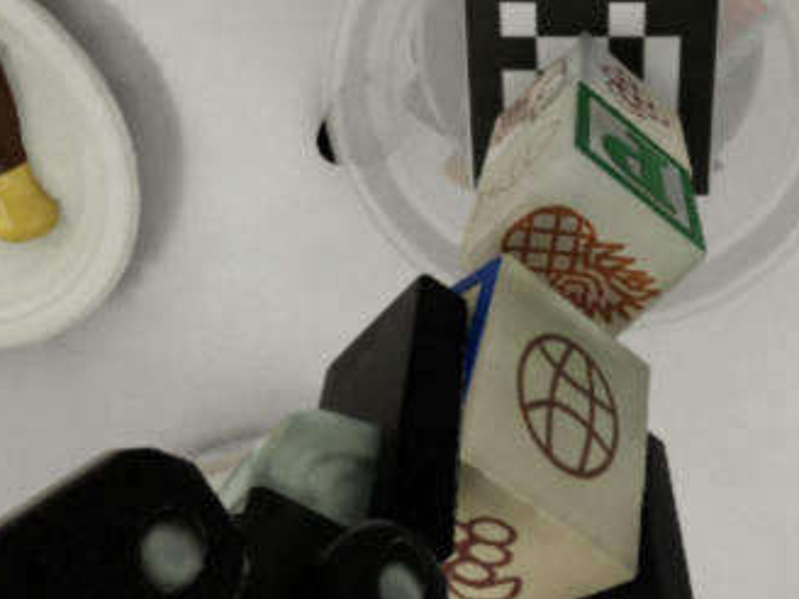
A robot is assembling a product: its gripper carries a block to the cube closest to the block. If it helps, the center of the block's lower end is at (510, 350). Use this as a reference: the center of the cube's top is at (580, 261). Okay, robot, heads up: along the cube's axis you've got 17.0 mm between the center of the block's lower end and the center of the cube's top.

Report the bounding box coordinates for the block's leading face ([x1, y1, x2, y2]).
[371, 247, 654, 434]
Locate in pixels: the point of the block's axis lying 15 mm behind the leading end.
(489, 443)
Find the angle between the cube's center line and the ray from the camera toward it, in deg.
33
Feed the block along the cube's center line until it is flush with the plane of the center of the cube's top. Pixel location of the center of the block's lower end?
(520, 282)
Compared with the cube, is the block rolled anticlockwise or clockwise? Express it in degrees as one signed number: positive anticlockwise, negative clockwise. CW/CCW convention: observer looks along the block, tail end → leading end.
-5
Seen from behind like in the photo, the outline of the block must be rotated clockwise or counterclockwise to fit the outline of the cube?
counterclockwise
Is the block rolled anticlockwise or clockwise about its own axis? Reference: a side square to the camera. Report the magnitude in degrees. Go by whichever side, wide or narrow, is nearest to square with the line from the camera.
35° clockwise
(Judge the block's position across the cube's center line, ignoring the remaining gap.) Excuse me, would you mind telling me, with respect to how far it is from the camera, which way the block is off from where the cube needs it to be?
Too far from the camera
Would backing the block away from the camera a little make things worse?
Yes
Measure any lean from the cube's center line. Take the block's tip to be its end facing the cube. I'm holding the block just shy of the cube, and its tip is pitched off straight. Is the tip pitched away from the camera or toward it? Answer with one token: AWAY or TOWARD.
TOWARD
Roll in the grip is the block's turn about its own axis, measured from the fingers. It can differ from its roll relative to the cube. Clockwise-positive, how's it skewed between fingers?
+3°
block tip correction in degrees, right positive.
-4
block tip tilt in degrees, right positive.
4
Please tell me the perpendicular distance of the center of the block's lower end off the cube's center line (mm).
10.8
